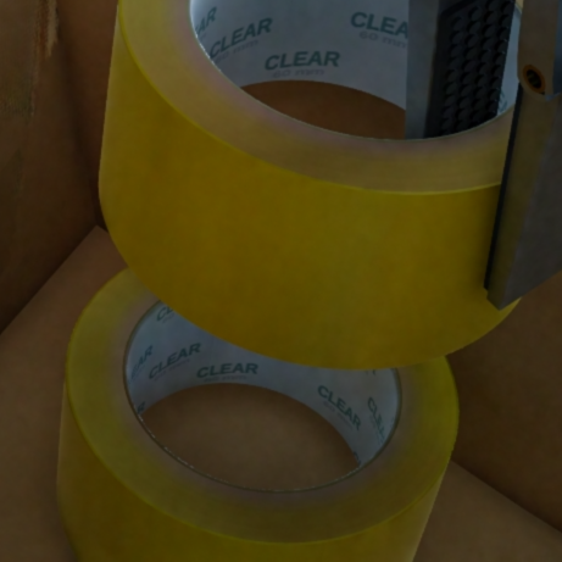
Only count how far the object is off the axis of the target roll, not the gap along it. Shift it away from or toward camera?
Away
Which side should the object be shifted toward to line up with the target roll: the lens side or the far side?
the far side
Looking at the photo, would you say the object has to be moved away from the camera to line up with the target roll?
Yes
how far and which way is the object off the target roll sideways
4 mm right
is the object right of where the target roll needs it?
yes
